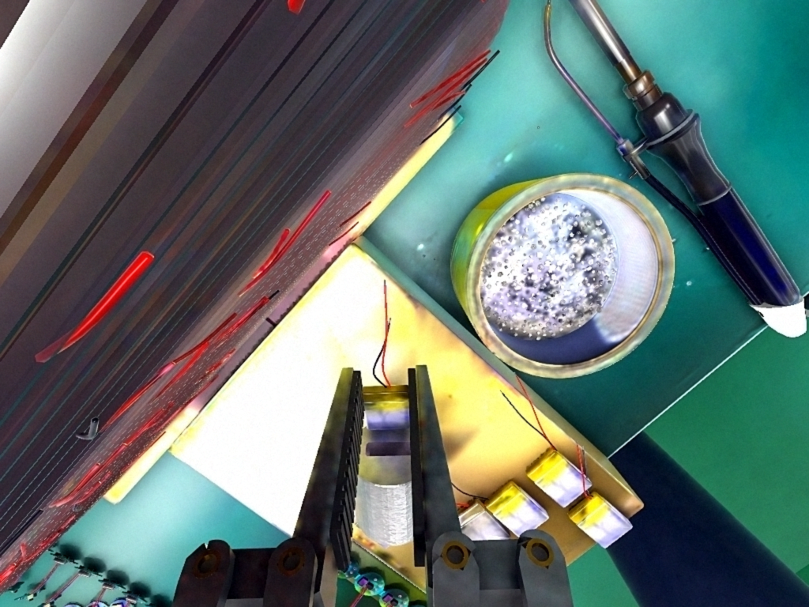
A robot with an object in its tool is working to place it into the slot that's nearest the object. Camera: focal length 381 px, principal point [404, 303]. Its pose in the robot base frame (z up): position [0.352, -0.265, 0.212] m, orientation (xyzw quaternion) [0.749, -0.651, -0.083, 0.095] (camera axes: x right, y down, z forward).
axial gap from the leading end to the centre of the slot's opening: 1.8 mm
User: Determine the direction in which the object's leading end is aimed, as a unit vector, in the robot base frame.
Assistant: [-0.86, -0.14, -0.49]
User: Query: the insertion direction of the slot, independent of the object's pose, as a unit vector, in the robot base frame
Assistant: [-0.96, -0.16, -0.21]
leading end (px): [389, 424]
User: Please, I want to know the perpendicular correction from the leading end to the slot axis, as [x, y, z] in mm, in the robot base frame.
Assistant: [-2.4, -1.7, 12.0]
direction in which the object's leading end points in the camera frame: [0.02, 0.72, 0.69]
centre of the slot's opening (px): [391, 448]
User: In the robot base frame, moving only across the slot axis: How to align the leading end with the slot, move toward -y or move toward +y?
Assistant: -y
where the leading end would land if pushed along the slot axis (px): [389, 427]
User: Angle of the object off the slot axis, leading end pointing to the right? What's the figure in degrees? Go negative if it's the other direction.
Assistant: 1
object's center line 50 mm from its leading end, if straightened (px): [383, 330]
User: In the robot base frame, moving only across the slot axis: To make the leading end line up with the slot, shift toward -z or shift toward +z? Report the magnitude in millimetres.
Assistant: +z, 12.0 mm
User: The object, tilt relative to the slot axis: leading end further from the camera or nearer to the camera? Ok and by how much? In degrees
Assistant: further, 17 degrees
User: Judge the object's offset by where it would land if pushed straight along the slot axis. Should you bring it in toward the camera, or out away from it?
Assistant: In toward the camera
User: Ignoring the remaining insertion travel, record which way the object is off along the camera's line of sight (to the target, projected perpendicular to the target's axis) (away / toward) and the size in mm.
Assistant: Away, 12.4 mm
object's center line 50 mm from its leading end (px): [382, 356]
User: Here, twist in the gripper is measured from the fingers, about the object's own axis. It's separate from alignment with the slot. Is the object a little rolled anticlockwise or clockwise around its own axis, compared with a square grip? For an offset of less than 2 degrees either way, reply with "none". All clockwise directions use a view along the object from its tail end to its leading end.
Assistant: none
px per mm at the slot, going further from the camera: 1.8
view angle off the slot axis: 42 degrees
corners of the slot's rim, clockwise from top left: [366, 442], [416, 441], [417, 455], [364, 456]
